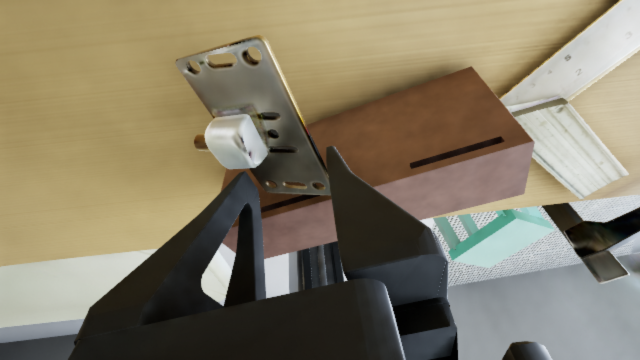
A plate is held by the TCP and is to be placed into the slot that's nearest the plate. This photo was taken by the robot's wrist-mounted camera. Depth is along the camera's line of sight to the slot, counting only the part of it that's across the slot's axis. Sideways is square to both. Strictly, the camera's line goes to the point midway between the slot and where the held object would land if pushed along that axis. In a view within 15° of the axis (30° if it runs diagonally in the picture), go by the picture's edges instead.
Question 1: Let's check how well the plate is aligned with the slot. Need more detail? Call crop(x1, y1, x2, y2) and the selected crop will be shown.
crop(150, 0, 460, 310)
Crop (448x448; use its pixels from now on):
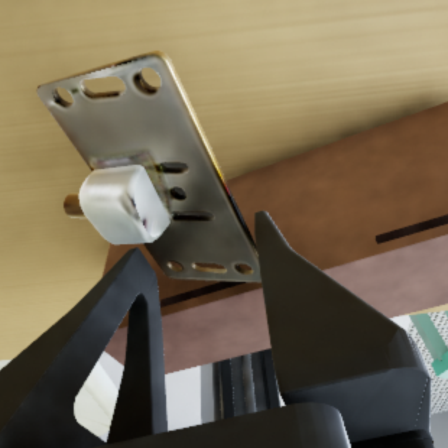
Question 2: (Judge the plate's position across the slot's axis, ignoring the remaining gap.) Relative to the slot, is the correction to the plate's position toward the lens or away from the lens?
Away from the lens
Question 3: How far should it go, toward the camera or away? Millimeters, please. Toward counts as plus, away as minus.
-8 mm
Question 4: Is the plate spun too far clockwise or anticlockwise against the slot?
clockwise
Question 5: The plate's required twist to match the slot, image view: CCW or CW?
CCW
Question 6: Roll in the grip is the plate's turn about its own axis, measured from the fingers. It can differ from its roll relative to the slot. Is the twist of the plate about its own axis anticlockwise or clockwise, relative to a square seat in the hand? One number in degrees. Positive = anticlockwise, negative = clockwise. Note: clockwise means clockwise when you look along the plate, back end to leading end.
-23
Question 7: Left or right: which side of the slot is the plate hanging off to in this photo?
right
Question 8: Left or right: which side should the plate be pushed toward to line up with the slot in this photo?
left
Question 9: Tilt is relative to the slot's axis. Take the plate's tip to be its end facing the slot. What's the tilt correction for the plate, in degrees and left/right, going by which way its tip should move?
4° right
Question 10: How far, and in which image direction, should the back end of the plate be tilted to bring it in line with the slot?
4° to the left
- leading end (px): (216, 280)
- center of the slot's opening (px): (210, 288)
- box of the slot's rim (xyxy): [160, 269, 264, 308]
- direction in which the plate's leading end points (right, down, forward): [0.30, 0.65, 0.70]
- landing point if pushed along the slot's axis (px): (228, 297)
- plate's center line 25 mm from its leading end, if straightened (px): (180, 229)
